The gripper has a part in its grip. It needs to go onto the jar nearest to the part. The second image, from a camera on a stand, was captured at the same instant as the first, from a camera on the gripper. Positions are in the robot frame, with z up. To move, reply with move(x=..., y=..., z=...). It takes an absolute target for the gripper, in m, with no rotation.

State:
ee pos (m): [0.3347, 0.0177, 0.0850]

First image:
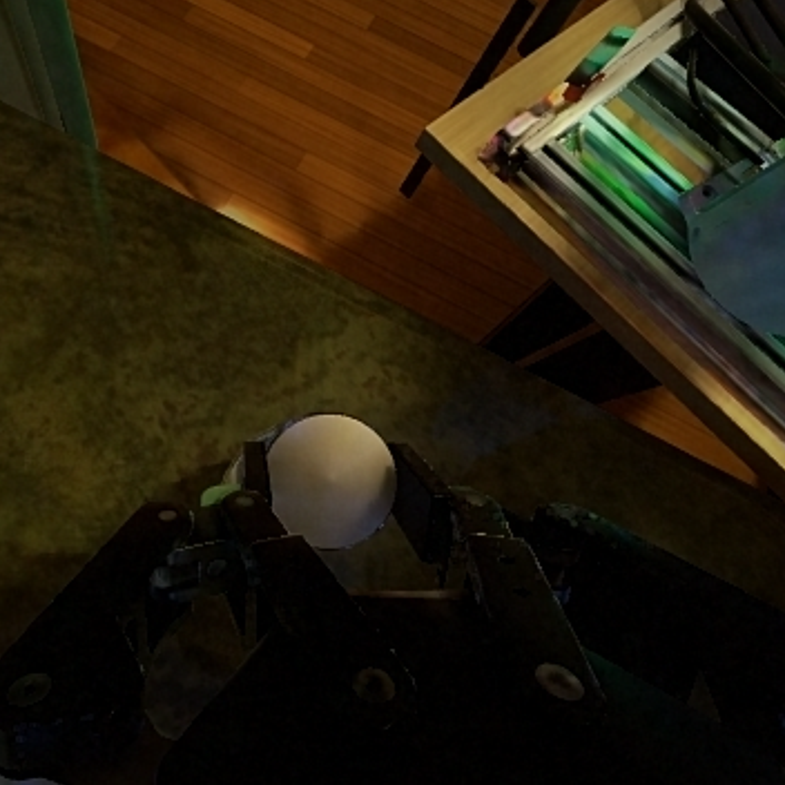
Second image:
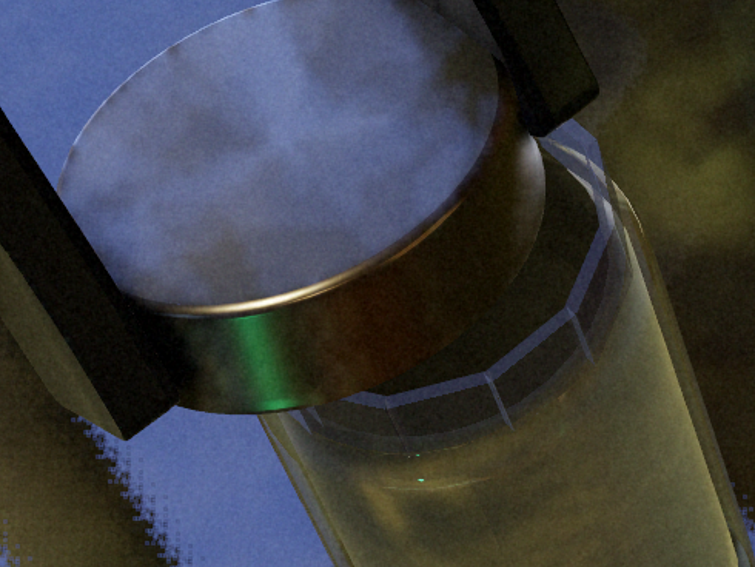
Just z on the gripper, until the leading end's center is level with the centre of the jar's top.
move(x=0.3347, y=0.0177, z=0.0779)
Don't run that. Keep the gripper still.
move(x=0.3347, y=0.0177, z=0.0850)
